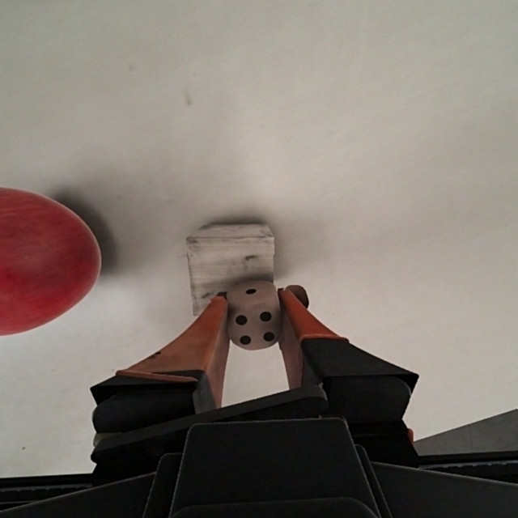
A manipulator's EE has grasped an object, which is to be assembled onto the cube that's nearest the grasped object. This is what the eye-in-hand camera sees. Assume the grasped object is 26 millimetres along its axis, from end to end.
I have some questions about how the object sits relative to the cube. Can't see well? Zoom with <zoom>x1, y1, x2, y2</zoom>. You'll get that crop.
<zoom>120, 150, 370, 400</zoom>
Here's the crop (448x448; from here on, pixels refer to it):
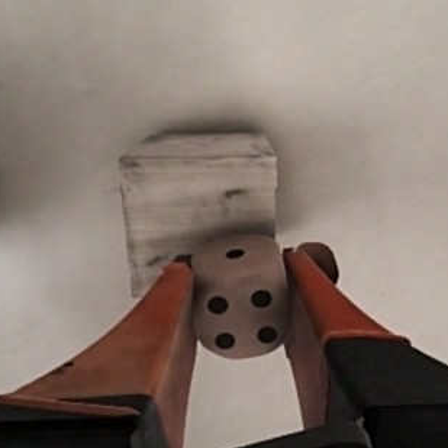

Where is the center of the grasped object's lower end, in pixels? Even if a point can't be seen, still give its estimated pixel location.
[240, 270]

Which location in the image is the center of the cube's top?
[200, 230]

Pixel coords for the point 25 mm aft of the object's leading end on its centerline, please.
[242, 317]

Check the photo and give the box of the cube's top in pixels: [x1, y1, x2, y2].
[116, 155, 277, 299]

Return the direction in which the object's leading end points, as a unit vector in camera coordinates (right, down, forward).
[-0.04, -0.33, 0.94]

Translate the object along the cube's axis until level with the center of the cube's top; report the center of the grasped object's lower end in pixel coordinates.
[240, 269]

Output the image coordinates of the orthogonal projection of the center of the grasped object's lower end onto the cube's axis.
[200, 231]

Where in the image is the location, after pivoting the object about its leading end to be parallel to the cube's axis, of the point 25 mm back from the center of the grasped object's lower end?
[243, 314]

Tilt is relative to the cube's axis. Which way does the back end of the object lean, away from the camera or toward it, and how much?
Away from the camera, 2 degrees.

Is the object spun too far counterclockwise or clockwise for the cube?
Counterclockwise

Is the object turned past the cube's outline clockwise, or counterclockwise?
counterclockwise

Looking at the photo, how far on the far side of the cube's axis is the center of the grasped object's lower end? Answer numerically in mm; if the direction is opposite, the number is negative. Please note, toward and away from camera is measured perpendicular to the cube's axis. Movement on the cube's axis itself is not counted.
13

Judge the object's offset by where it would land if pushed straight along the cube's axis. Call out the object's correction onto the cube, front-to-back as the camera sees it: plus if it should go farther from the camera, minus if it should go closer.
-13 mm
